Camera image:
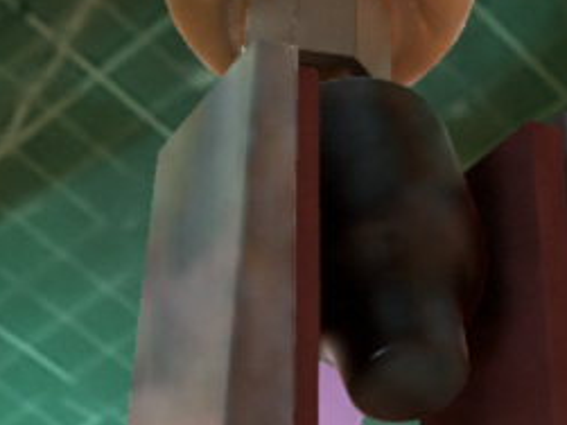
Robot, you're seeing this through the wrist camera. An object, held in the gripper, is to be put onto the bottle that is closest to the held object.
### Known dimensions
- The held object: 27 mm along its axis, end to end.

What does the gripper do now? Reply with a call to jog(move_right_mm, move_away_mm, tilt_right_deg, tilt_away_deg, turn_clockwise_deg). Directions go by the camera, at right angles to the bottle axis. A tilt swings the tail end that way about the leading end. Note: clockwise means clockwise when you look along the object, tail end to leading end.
jog(-3.0, -1.3, -12, -3, 0)
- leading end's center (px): (343, 159)
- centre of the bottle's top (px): (312, 114)
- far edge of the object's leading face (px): (338, 238)
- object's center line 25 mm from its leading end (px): (404, 365)
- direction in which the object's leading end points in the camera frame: [-0.20, -0.58, 0.79]
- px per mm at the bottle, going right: 10.8
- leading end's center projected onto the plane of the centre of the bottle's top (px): (343, 126)
